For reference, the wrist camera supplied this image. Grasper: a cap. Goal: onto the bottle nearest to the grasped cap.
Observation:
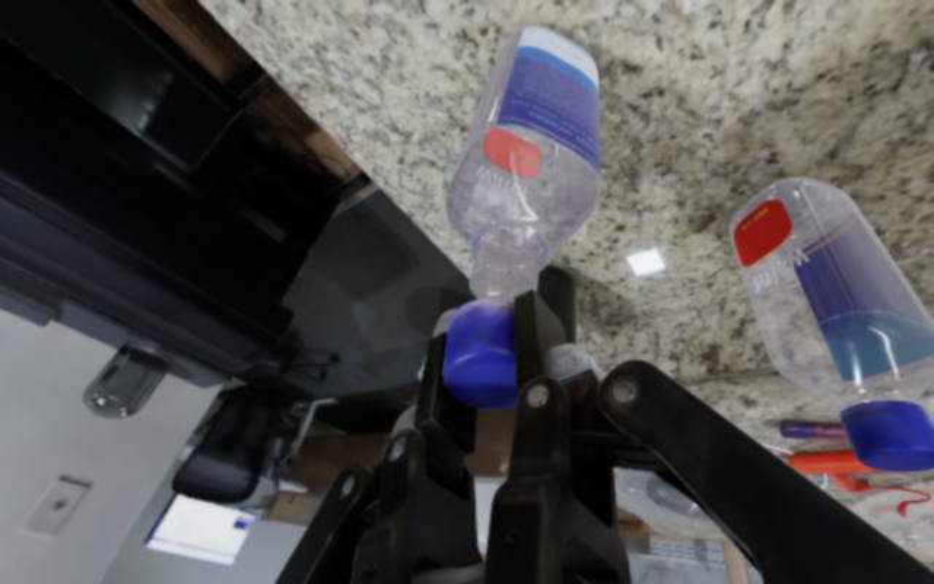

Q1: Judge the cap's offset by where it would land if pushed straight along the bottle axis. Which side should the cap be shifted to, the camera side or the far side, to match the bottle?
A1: The camera side, 4.5 mm.
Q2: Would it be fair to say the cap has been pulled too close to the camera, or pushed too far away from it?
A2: pushed
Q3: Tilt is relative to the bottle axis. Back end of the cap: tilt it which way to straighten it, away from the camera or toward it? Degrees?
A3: Away from the camera, 14°
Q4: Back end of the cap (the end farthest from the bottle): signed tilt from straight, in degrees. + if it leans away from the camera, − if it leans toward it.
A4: -14°
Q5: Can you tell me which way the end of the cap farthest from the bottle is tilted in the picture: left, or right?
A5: Right
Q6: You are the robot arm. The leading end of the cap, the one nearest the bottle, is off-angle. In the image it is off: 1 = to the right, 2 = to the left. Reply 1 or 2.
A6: 2
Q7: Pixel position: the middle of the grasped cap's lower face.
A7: (491, 331)
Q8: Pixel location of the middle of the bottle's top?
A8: (502, 288)
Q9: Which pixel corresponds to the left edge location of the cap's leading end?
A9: (448, 326)
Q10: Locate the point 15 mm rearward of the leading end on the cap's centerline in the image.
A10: (490, 363)
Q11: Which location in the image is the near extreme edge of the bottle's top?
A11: (506, 265)
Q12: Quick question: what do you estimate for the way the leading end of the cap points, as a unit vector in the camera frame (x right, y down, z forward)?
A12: [0.07, -0.61, 0.79]
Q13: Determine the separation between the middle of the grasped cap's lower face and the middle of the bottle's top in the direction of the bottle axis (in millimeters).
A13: 16.4
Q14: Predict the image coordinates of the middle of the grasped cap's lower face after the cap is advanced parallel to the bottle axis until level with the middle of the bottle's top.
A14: (498, 295)
